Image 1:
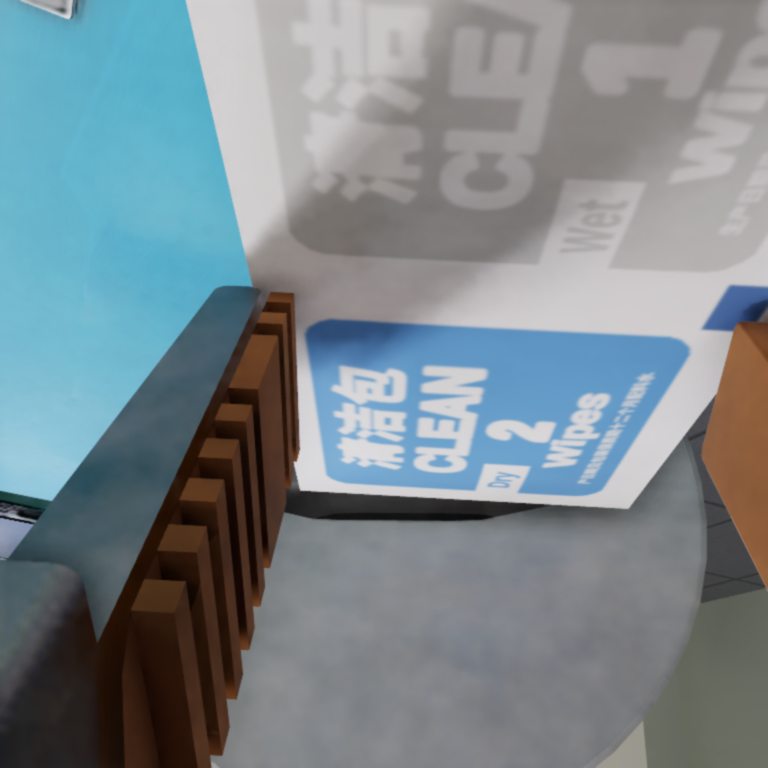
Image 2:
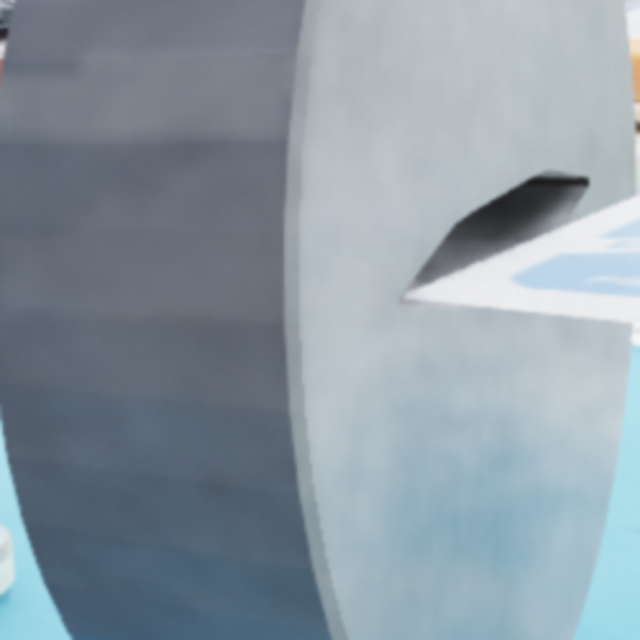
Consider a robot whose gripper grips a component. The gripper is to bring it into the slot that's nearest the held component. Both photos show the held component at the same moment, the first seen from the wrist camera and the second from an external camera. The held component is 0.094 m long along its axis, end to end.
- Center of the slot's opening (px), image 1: (395, 498)
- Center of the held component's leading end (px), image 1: (463, 498)
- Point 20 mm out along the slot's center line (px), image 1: (375, 442)
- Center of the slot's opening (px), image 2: (506, 234)
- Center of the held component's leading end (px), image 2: (550, 233)
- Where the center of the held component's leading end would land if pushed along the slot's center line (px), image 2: (464, 231)
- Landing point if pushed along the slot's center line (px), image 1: (465, 513)

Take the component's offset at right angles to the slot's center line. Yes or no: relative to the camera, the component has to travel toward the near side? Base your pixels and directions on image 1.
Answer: No

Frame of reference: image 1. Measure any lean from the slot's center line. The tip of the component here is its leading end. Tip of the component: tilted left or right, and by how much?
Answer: Left by 8°
